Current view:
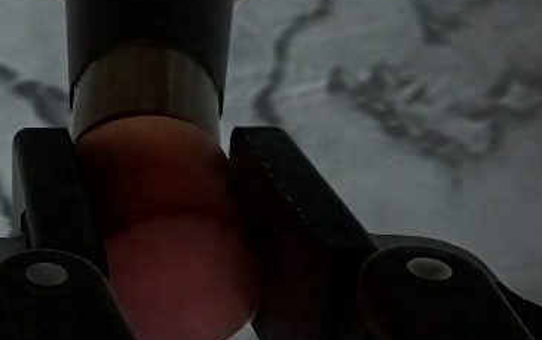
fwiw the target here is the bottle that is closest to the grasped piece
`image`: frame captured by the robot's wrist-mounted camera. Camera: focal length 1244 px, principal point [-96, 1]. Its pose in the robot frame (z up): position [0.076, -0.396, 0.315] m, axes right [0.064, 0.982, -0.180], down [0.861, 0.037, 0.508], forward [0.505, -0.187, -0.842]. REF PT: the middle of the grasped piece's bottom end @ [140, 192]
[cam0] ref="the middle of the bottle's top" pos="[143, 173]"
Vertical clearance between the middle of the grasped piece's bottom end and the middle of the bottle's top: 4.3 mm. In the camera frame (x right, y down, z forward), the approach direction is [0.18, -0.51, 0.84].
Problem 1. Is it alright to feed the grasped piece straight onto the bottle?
Not yet. Tilt the grasped piece's back end 10° left and 2° farther from the camera, pivoting on its leading end. Then guide it straight on.
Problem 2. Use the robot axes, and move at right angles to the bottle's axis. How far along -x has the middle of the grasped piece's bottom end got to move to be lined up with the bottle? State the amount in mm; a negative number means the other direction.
-0.1
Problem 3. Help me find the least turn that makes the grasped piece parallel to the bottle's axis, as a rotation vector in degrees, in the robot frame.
[10, 2, 0]
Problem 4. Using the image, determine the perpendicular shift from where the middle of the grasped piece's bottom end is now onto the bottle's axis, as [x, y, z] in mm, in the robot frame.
[0.1, 0.4, 0.0]
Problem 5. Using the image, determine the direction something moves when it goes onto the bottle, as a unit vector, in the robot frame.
[0.00, 0.00, -1.00]
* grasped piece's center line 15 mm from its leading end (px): [159, 265]
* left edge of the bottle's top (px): [65, 168]
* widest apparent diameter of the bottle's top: 156 px
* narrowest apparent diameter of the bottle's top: 121 px
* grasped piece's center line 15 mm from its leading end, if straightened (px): [137, 268]
